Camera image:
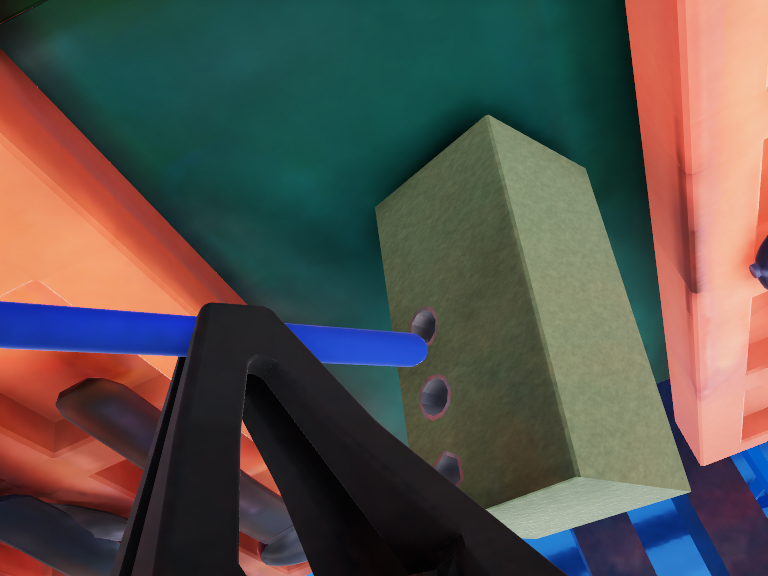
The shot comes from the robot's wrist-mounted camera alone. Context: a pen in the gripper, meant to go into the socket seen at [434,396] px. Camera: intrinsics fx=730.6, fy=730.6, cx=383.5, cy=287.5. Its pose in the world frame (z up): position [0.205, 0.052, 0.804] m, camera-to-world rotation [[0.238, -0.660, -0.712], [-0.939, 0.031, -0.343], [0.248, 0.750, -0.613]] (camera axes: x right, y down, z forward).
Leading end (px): [420, 350]
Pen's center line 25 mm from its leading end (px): [326, 344]
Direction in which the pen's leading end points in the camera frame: [0.82, 0.10, 0.56]
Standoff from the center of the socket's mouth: 13 mm
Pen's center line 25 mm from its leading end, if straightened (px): [333, 328]
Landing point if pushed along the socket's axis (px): [458, 360]
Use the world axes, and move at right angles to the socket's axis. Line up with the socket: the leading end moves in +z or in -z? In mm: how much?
4 mm +z
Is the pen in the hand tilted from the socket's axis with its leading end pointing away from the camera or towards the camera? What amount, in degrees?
3 degrees towards
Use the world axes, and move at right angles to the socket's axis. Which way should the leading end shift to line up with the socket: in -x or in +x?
-x
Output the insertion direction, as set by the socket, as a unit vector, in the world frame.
[-0.40, -0.92, 0.00]
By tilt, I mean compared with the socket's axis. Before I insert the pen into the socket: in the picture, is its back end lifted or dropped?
Dropped
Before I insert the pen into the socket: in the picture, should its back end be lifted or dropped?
Lifted
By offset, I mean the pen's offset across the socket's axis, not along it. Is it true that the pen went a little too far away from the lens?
No
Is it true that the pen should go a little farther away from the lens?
Yes
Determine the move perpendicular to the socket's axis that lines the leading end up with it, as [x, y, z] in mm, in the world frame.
[-10.0, 4.3, 3.6]
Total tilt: 9 degrees
